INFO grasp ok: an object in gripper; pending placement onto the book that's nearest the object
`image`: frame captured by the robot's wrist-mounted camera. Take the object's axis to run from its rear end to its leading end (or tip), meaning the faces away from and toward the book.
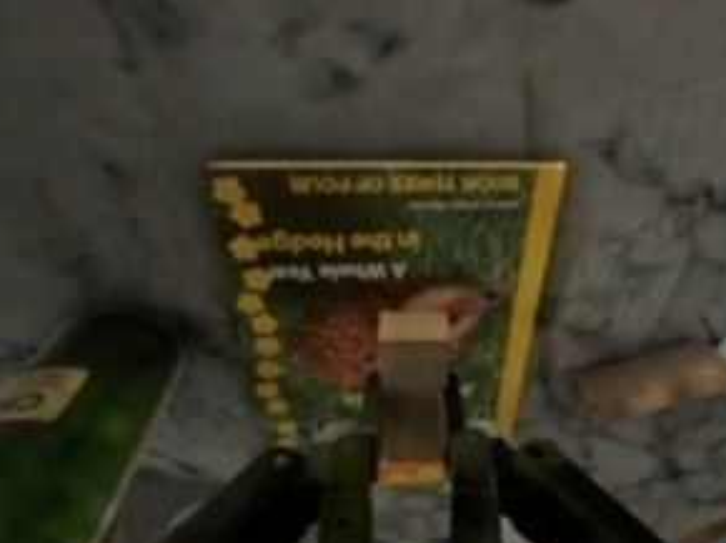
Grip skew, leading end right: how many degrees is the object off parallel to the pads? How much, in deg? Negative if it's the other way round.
0

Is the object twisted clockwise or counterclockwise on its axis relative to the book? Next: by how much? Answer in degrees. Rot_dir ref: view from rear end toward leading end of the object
counterclockwise, 2°

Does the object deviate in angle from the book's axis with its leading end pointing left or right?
right

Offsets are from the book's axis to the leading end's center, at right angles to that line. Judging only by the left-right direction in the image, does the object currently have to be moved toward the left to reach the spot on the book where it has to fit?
Yes

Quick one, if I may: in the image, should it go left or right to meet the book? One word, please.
left

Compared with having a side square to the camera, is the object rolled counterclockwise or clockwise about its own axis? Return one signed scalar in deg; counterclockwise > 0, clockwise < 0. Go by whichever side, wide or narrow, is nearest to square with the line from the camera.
1

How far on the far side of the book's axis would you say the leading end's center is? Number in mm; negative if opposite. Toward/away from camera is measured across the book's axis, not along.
-10.7

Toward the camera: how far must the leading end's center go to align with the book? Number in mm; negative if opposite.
-10.7
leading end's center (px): [414, 378]
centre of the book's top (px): [397, 364]
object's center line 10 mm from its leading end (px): [414, 398]
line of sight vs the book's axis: 45°
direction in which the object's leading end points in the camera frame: [-0.04, -0.54, 0.84]
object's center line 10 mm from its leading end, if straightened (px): [417, 397]
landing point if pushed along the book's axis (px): [410, 345]
